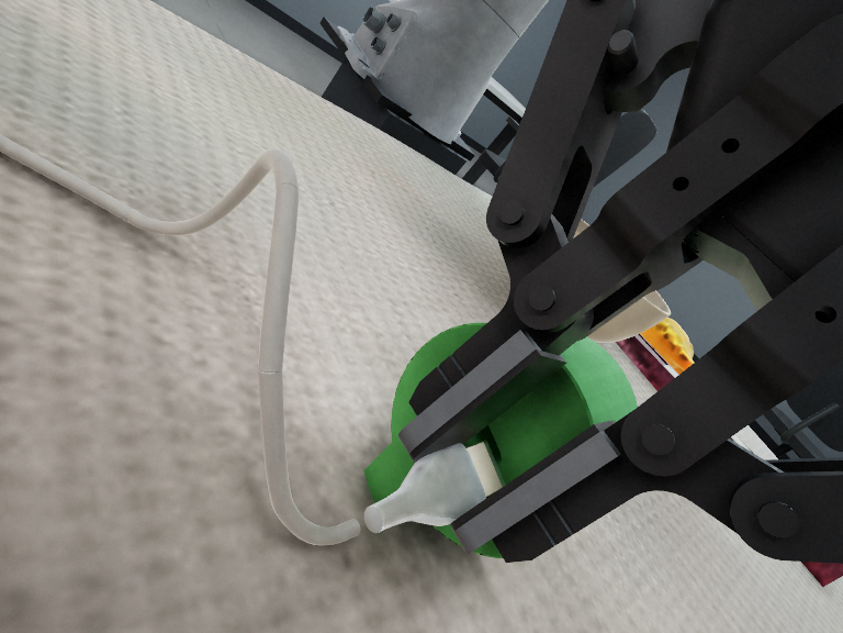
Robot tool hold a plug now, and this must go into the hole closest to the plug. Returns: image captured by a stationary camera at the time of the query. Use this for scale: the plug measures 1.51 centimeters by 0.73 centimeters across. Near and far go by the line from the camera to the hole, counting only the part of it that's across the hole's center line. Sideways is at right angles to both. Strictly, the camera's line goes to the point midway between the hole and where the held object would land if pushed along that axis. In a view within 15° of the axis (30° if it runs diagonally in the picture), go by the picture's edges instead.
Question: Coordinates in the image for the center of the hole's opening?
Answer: (479, 438)
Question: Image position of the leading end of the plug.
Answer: (492, 464)
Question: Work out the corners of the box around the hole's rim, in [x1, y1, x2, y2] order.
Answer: [458, 407, 501, 470]
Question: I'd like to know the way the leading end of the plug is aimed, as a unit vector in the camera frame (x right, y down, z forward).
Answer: [0.60, 0.00, 0.80]
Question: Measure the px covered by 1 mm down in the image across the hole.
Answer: 4.0
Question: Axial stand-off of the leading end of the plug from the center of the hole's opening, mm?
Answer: 2 mm
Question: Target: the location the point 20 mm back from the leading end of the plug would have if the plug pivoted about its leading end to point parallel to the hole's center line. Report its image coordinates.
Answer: (448, 483)
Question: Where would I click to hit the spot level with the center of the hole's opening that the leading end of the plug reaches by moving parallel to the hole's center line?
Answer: (496, 462)
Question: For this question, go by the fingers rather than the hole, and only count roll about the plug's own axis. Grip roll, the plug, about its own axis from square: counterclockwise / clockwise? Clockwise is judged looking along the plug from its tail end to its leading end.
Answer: Clockwise
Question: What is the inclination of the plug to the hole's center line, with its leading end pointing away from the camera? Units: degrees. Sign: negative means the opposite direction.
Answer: -2
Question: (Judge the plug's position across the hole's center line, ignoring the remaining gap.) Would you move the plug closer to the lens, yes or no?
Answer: No
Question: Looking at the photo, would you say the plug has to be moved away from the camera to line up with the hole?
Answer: Yes
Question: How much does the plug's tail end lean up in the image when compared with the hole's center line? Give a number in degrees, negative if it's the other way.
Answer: -1
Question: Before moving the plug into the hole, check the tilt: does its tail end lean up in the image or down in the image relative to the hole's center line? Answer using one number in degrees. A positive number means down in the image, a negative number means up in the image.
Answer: 1
